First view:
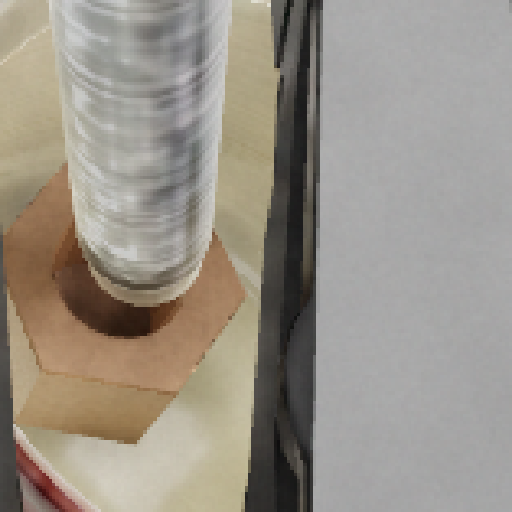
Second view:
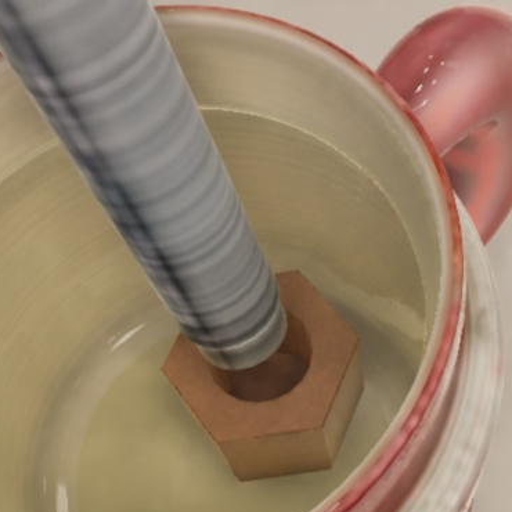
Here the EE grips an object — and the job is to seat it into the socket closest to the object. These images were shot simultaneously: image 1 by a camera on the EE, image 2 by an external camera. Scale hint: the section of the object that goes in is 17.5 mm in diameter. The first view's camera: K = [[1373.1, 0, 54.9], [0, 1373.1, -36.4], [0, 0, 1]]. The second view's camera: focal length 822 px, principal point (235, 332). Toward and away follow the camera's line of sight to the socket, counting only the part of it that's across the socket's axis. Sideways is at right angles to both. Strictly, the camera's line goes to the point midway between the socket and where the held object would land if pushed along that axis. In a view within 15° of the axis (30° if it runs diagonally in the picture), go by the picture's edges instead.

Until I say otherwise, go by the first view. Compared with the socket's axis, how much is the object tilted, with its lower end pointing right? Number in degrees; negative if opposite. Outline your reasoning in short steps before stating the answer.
Lower end at (144, 253)
50 mm back along its center line: (141, 72)
If it were straight, that would be at (250, 77)
The difference has a component of 96.1 px left
At about 9.51 px/mm, that's 96.1 / 9.51 = 10.1 mm
Its upper end leans asin(10.1 / 50) = 12° that way, so its lower end points right
So: 12
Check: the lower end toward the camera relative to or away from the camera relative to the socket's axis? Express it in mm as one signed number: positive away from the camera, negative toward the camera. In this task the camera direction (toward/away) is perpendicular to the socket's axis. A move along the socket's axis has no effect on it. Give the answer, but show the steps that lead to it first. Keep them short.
The first view: lower end at (144, 253), socket at (121, 270)
The second view: lower end at (245, 336), socket at (258, 352)
Let g be the gap along the axis, d the offset away from the first view's camera, and s the offset to the right in the first view
s ≈ 1.7 mm
In the first view it looks 3.5 mm out along the axis: 0.42 g + 0.91 d - 0.01 s = 3.5
In the second view it looks 3.3 mm out along the axis: 0.43 g - 0.06 d - 0.9 s = 3.3
Solving: g = 11.1 mm, d = -1.2 mm
So: -1.2
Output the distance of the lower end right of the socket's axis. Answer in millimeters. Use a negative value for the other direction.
1.7
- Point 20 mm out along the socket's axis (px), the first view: (153, 214)
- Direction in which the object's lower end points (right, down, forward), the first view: [0.06, 0.56, 0.83]
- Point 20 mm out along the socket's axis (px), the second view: (241, 302)
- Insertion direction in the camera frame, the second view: [0.17, 0.43, 0.89]
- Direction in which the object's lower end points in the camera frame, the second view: [0.31, 0.56, 0.77]
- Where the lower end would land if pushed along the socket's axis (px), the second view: (254, 361)
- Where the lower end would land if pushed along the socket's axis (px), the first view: (127, 283)
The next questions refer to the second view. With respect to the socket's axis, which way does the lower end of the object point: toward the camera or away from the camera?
Toward
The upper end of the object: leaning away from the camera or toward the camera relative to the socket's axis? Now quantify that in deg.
Away, 12°
